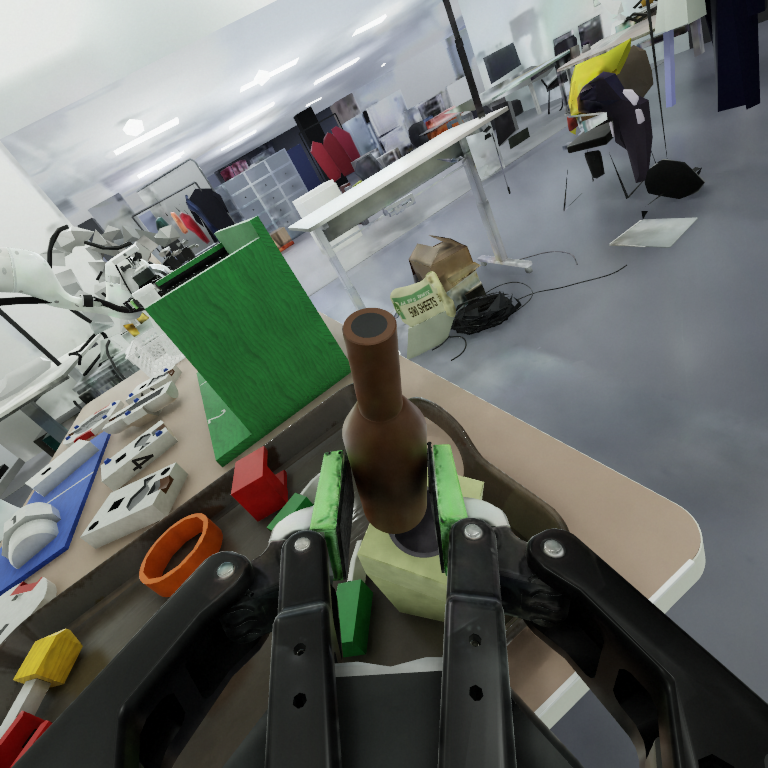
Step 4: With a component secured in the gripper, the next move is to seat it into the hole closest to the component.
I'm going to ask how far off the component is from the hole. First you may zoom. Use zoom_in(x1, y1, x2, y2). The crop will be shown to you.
zoom_in(210, 360, 500, 650)
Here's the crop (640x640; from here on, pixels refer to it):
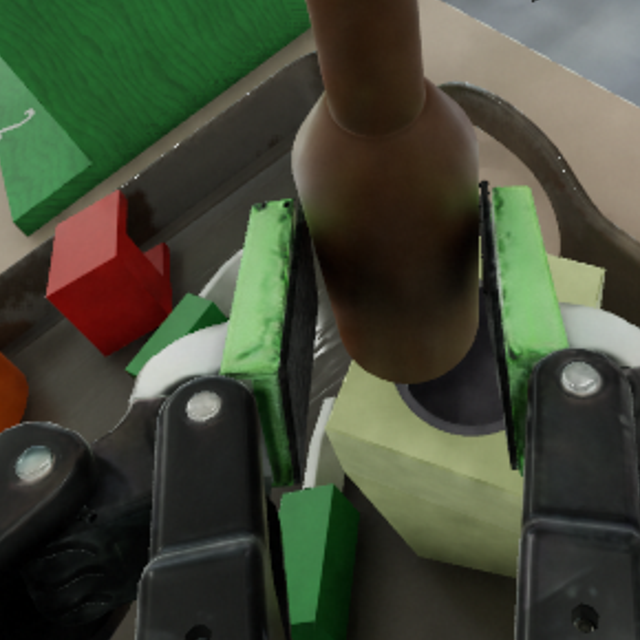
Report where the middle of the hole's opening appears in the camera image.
(470, 352)
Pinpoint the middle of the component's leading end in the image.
(408, 313)
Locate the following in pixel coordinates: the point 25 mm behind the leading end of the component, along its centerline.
(399, 254)
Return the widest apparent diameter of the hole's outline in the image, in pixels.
145
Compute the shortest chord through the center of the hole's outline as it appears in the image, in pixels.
138
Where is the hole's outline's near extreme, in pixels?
(483, 425)
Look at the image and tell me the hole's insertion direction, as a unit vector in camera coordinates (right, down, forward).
[0.12, 0.66, 0.74]
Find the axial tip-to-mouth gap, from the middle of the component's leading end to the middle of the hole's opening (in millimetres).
24
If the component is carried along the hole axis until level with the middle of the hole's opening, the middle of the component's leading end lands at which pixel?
(418, 363)
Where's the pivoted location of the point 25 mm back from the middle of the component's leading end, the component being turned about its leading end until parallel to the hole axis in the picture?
(394, 249)
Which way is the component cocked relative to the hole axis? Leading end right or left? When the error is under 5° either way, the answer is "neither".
neither
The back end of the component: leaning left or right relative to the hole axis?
Right
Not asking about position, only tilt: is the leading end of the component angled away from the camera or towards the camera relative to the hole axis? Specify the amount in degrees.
3° away
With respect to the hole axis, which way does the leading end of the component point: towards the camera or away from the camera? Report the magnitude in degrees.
3° away
